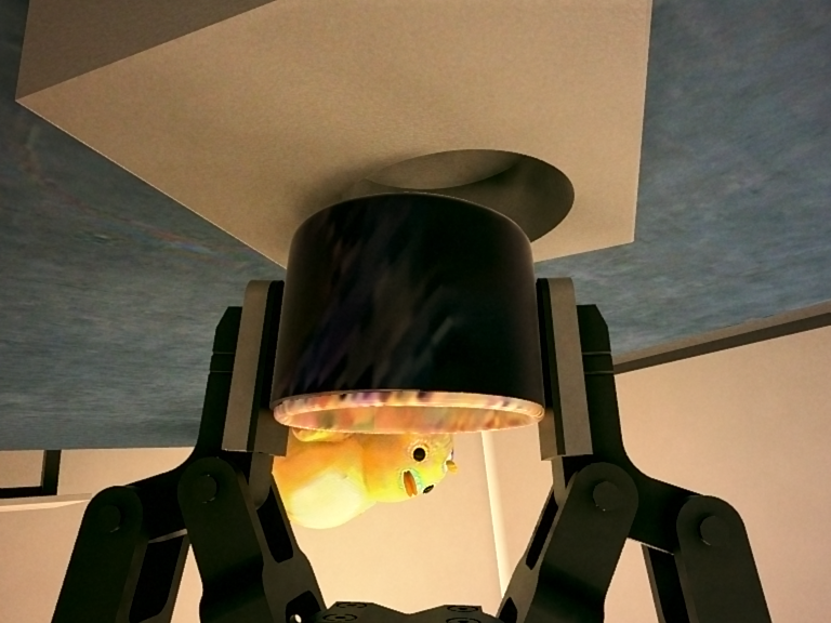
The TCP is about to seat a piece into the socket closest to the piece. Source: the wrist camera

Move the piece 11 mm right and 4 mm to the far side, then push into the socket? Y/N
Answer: No. Tilt the piece's back end 6 degrees right, pivoting on its leading end. Then make that move, and slide it straight in.
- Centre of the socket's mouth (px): x=452, y=219
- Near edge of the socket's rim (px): x=450, y=150
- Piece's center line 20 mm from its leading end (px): x=407, y=323
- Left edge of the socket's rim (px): x=333, y=232
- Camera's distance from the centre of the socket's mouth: 14.2 cm
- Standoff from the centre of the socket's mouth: 7 mm
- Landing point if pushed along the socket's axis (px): x=406, y=217
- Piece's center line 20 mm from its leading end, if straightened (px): x=417, y=323
